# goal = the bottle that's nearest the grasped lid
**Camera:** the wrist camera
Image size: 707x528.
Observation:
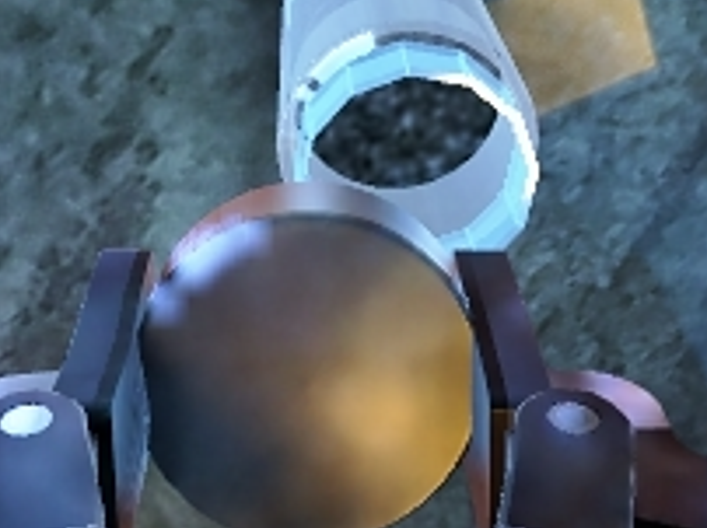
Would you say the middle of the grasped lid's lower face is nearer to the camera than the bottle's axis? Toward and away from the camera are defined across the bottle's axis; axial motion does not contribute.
No
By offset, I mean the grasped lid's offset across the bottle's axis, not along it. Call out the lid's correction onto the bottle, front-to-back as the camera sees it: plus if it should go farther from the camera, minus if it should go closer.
-8 mm
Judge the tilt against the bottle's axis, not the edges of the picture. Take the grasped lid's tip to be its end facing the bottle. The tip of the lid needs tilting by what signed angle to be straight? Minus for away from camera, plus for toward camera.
+11°
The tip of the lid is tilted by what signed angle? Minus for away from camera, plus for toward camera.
-11°
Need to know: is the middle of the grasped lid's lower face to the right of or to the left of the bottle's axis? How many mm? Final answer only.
Left, 17 mm
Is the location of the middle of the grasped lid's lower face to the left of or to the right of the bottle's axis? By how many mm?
Left, 17 mm
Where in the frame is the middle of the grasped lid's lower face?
(309, 336)
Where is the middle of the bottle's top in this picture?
(416, 182)
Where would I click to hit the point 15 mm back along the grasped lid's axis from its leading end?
(308, 383)
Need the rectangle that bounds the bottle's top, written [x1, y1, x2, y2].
[295, 68, 536, 288]
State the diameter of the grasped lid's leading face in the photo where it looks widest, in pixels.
323 px
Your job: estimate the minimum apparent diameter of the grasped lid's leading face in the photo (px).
306 px
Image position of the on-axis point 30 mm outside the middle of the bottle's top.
(437, 281)
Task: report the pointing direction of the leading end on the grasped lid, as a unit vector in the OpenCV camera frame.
[-0.01, -0.15, 0.99]
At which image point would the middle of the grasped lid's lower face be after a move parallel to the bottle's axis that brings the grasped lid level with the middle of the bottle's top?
(307, 241)
